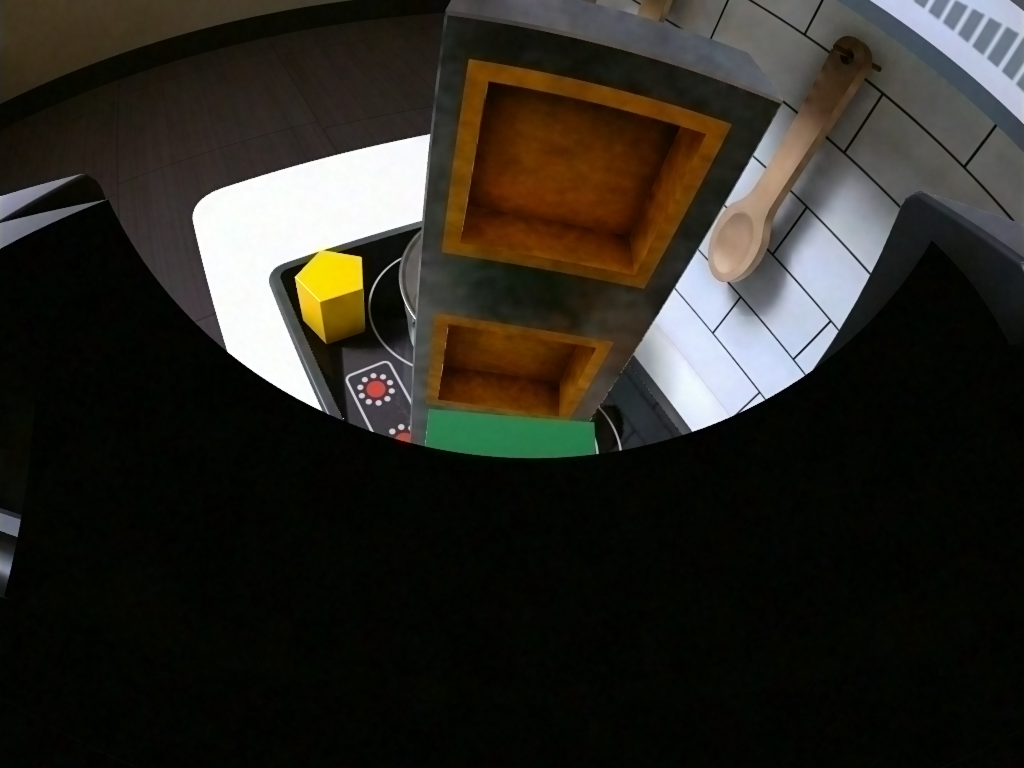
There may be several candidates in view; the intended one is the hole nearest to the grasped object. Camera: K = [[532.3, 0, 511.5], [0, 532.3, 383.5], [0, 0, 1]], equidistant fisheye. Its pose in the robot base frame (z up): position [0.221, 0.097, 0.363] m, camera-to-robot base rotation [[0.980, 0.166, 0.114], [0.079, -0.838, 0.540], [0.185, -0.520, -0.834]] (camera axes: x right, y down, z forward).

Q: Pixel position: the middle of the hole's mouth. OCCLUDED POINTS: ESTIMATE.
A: [510, 375]
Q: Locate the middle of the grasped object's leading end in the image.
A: [504, 447]
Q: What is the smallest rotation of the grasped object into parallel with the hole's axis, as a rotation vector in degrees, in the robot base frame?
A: [-3, 0, -2]
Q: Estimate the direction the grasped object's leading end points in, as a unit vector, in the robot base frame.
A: [-0.06, 1.00, 0.05]
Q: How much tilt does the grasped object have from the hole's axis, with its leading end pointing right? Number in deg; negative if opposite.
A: -1
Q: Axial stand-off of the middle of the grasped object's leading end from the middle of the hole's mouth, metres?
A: 0.0252 m
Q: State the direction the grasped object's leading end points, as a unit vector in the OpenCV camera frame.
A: [0.03, -0.87, 0.49]
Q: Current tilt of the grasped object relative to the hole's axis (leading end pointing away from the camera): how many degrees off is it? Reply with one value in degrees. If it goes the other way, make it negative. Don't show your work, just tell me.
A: -3
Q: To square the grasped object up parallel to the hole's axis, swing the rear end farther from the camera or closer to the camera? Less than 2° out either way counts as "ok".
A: Closer
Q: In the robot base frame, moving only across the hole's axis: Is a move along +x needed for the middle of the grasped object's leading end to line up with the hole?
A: Yes
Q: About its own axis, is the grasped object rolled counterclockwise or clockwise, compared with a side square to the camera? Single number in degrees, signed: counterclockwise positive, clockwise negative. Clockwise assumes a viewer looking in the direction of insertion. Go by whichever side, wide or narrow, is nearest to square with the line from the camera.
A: -5
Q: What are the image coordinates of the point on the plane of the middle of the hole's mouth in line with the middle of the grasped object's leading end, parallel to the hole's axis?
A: [510, 366]
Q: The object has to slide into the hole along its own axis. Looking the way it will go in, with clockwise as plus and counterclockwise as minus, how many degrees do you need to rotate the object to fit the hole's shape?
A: +4°
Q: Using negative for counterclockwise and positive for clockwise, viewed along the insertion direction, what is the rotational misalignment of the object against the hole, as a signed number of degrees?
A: -4°
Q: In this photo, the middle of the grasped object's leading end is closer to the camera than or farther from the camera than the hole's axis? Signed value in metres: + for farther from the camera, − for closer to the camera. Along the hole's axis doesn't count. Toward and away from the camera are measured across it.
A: -0.0049
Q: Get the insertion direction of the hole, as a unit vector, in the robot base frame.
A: [-0.02, 1.00, 0.00]
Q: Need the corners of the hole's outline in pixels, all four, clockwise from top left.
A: [448, 324], [596, 347], [559, 416], [437, 399]
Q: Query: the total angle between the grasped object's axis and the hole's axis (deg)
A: 3°
